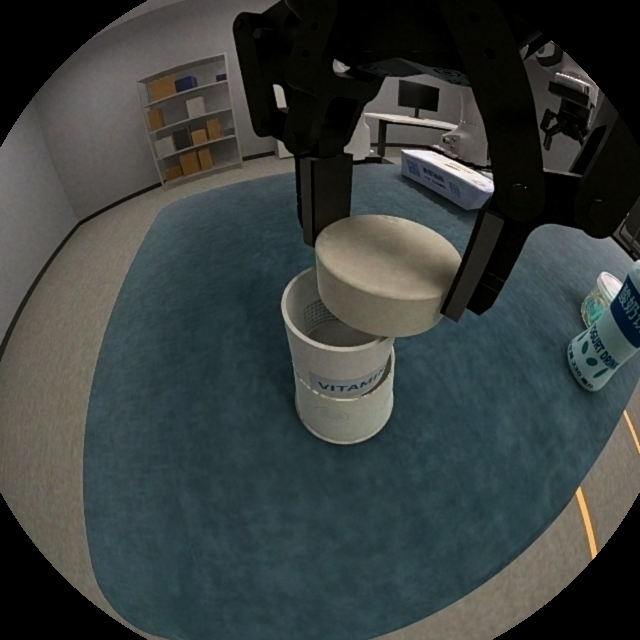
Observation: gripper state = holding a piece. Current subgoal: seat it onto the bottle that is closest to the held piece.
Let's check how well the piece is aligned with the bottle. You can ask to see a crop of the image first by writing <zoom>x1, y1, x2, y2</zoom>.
<zoom>250, 160, 530, 440</zoom>
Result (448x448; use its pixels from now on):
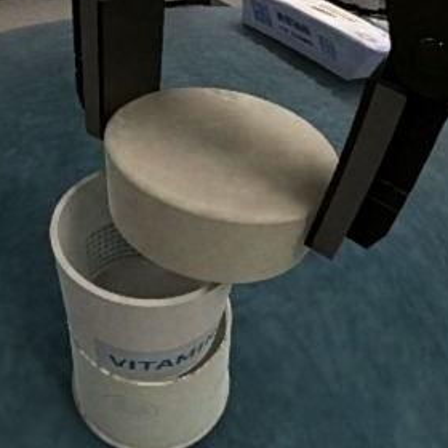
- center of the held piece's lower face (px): (214, 201)
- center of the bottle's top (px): (148, 222)
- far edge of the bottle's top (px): (160, 162)
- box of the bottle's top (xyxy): [50, 162, 245, 306]
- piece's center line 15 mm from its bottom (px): (224, 151)
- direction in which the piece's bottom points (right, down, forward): [0.01, 0.67, 0.74]
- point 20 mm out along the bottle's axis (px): (151, 156)
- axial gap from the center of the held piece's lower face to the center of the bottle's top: 3.0 mm
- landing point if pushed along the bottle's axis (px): (212, 209)
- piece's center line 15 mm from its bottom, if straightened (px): (223, 153)
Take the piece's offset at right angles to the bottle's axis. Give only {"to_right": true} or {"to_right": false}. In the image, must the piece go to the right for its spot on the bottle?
{"to_right": false}
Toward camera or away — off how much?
7.5 mm away from the camera.
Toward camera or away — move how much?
7.5 mm toward the camera.
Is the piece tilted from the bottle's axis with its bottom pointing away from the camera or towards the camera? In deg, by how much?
towards, 3 deg
